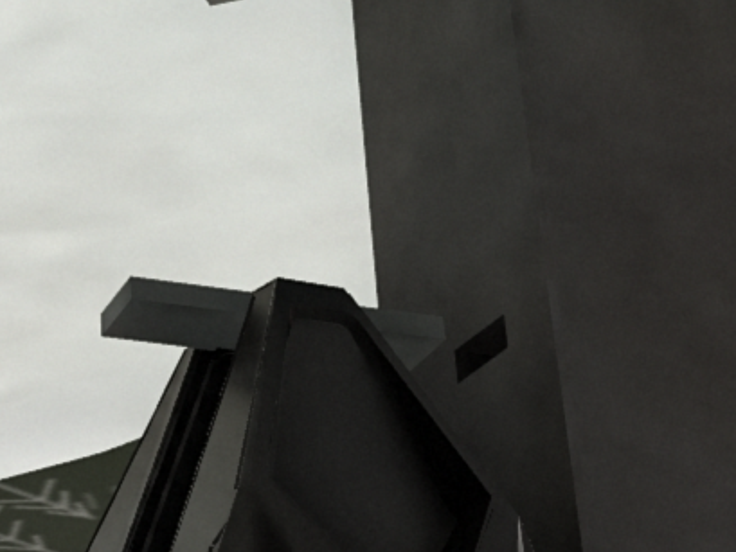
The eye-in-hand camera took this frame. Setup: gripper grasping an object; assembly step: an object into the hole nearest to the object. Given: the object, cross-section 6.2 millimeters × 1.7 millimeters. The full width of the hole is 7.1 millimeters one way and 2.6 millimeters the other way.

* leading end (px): (426, 346)
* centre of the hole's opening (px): (480, 349)
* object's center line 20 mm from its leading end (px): (161, 314)
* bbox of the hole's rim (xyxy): [454, 313, 508, 384]
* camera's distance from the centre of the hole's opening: 15.1 cm
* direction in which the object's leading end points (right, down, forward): [0.87, 0.18, 0.46]
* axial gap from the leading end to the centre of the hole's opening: 6 mm
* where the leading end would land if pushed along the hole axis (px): (496, 355)
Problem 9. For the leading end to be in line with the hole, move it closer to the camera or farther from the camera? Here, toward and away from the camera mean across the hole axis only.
farther
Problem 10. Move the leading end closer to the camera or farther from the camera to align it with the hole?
farther
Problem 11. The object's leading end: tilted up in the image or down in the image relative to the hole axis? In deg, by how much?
up, 1 deg
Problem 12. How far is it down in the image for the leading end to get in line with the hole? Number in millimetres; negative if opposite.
0
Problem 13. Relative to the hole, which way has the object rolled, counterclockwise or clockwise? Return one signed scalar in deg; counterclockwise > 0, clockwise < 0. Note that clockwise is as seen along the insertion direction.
2
